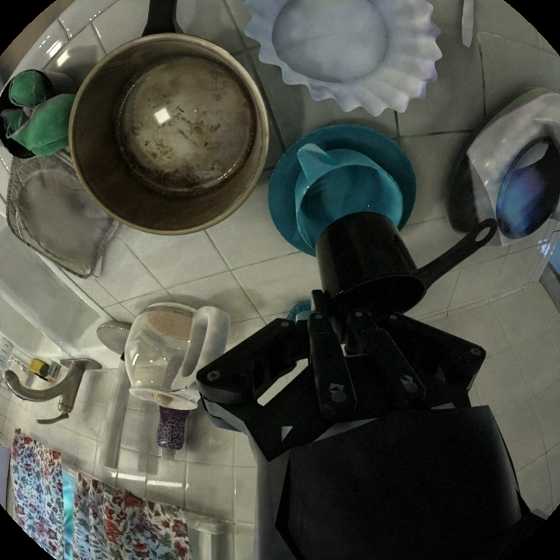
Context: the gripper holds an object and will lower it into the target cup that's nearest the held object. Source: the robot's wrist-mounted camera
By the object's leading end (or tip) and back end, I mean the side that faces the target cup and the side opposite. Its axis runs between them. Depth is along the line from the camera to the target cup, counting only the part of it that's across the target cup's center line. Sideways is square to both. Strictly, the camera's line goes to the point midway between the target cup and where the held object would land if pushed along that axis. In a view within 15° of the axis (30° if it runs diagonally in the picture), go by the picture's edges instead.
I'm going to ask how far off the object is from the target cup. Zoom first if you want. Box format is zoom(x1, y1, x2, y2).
zoom(250, 100, 480, 330)
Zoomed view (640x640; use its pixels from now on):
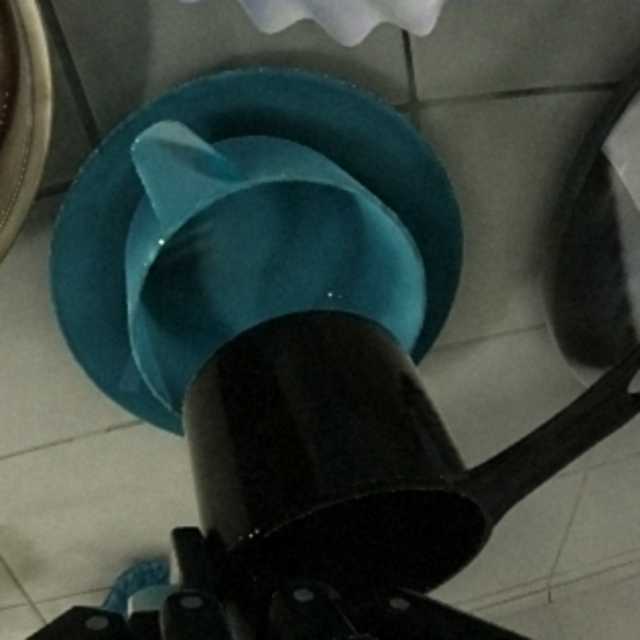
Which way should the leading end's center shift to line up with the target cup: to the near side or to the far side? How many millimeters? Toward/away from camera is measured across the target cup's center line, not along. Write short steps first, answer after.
Leading end at (295, 391), target cup at (285, 322)
Gap along the axis ≈ 14.3 mm
Pushed straight in, it lands at (283, 363)
Its miss has a component of 37.7 px to the far side
Scale that way ≈ 2.58 px/mm
Offset = 37.7 / 2.58 = 14.6 mm
So: 14.6 mm to the near side
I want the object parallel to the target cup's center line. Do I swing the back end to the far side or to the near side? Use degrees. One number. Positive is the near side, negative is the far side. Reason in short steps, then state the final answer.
Leading end at (295, 391)
50 mm back along its center line: (343, 535)
If it were straight, that would be at (344, 517)
The difference has a component of 19.4 px to the far side
At about 2.35 px/mm, that's 19.4 / 2.35 = 8.3 mm
Its back end leans asin(8.3 / 50) = 10° that way, so its leading end points to the near side
So: 10
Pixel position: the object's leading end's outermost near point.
(260, 317)
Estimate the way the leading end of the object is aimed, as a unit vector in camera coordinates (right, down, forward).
[-0.08, -0.83, 0.55]
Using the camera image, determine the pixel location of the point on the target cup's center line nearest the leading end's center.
(298, 349)
